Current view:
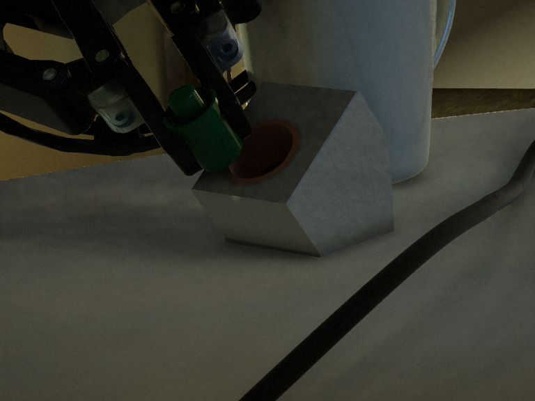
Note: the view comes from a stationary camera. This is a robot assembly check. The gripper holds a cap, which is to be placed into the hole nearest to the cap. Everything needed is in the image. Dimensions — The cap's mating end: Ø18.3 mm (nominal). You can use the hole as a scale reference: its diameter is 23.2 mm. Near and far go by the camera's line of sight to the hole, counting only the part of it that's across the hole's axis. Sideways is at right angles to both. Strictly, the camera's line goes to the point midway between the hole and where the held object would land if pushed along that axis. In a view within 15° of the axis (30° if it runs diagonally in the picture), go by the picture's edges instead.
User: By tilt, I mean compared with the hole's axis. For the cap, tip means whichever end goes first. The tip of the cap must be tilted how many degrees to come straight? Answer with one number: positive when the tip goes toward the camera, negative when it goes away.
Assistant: -4°

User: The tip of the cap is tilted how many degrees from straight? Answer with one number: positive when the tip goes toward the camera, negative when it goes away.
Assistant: +4°

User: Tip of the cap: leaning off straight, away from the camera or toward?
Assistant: Toward

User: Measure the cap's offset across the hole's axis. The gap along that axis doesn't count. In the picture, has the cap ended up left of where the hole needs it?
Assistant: Yes

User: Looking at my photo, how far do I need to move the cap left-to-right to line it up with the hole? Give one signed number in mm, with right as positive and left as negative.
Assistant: +11 mm

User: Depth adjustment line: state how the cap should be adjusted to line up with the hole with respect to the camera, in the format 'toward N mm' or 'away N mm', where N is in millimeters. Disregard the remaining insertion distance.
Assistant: toward 6 mm
